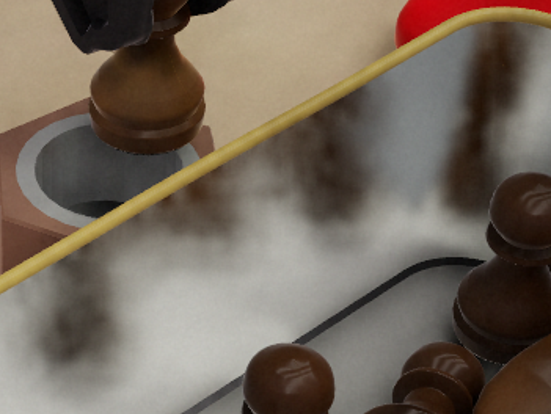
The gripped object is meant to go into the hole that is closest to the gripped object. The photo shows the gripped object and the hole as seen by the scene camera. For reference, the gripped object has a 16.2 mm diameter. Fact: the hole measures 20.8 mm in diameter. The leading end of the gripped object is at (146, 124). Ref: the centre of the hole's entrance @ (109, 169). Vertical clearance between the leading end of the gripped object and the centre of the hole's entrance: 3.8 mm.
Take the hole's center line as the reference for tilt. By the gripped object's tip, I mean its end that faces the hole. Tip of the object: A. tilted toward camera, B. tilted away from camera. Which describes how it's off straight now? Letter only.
A
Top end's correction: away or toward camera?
toward
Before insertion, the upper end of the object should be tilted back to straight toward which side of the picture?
Right
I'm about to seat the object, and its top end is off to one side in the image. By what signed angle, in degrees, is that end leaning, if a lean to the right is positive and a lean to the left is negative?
-2°
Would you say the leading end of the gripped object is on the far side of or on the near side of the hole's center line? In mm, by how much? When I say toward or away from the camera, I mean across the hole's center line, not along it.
5.7 mm to the far side
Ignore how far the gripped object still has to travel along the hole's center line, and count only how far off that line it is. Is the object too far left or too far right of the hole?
right
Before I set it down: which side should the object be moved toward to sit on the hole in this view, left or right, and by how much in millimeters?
Left, 4.9 millimeters
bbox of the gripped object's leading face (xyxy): [90, 92, 202, 158]
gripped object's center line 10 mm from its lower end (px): (147, 65)
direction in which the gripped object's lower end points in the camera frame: [0.04, 0.77, 0.64]
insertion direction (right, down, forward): [0.02, 0.74, 0.68]
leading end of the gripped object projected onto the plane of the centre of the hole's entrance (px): (145, 145)
